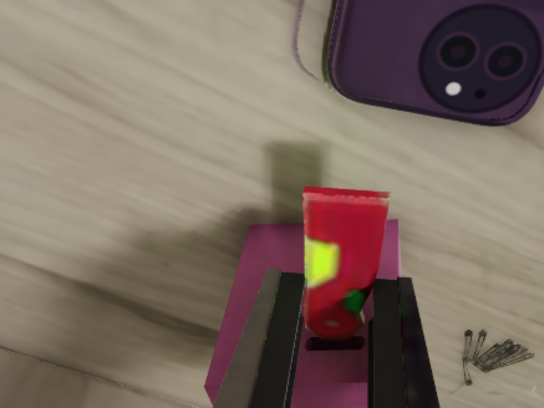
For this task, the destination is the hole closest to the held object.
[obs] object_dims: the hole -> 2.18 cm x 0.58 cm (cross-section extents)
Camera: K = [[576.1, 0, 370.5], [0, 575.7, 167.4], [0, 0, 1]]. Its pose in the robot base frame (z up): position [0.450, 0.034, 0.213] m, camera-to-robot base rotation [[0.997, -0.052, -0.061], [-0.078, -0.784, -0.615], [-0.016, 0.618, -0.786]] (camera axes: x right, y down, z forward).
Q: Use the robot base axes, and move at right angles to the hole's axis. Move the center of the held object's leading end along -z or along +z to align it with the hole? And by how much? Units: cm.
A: -z, 0.16 cm
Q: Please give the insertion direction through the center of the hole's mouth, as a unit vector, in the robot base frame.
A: [0.00, -1.00, 0.00]
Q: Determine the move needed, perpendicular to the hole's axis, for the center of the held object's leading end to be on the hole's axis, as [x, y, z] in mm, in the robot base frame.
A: [0.0, 0.0, -1.6]
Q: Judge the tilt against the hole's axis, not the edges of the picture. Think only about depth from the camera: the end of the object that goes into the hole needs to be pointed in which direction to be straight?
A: Toward the camera
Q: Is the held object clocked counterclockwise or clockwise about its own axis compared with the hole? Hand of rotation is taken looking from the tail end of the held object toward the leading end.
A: counterclockwise
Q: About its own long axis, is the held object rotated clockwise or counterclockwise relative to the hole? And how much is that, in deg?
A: counterclockwise, 2 deg
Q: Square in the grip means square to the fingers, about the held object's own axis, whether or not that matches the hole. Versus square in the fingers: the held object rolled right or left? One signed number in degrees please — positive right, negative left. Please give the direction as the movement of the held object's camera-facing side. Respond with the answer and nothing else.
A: 2
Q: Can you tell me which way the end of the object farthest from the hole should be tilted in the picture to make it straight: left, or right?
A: Left
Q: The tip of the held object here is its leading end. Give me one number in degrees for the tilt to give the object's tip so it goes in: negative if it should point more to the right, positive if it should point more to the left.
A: -9°
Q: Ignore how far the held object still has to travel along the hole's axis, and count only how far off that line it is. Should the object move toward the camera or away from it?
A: away
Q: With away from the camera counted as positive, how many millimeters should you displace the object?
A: 1.6 mm
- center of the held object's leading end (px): [332, 336]
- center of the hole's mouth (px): [335, 343]
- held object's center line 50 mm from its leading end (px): [340, 244]
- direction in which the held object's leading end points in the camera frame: [-0.09, 0.74, 0.67]
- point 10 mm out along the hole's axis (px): [331, 326]
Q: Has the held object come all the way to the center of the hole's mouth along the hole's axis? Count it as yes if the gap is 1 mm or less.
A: no
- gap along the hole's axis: 0.64 cm
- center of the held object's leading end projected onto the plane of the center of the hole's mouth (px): [334, 347]
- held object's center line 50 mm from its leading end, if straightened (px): [312, 235]
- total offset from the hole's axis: 0.16 cm
